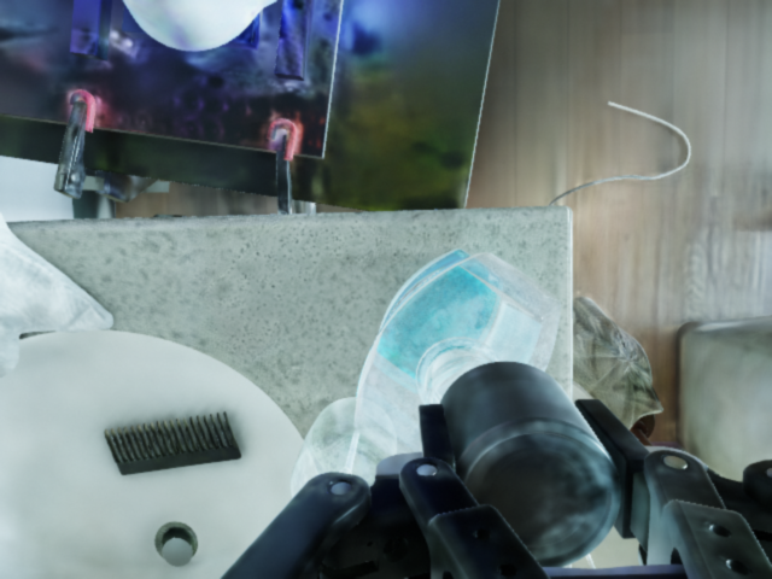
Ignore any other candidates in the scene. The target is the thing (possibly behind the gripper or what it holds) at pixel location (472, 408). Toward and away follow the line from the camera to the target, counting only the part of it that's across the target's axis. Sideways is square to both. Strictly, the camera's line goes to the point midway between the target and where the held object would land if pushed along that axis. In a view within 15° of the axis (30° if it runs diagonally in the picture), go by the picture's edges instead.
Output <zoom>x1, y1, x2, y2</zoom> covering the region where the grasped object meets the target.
<zoom>350, 250, 670, 570</zoom>
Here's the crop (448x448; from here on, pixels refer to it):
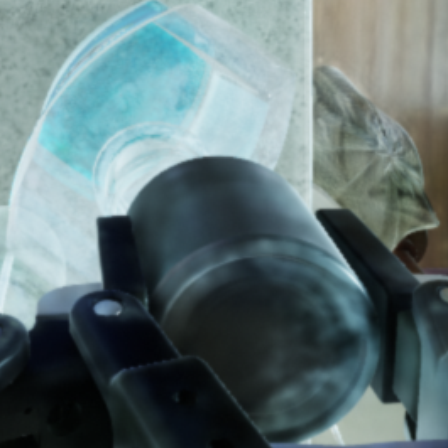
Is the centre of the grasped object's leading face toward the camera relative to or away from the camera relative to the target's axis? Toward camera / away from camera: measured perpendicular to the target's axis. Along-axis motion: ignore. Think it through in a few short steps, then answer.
Leading end at (216, 242), target at (172, 221)
Gap along the axis ≈ 42.6 mm
Pushed straight on, it lands at (188, 191)
Its miss has a component of 21.4 px toward the camera
Scale that way ≈ 3.48 px/mm
Offset = 21.4 / 3.48 = 6.1 mm
So: Toward
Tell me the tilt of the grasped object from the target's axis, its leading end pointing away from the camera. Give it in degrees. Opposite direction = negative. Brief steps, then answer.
If it were straight, the grasped object would be seen about 22° from end-on
It's seen about 27° from end-on
Its back end leans 27 - 22 = 5° away from the camera, so its leading end points toward the camera
So: -5
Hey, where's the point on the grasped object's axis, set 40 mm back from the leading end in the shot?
(260, 342)
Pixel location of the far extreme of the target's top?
(197, 276)
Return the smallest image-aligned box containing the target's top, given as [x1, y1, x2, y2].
[110, 162, 233, 281]
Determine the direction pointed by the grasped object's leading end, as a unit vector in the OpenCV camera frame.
[0.03, -0.19, 0.98]
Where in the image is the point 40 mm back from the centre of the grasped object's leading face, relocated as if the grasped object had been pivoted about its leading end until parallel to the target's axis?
(259, 321)
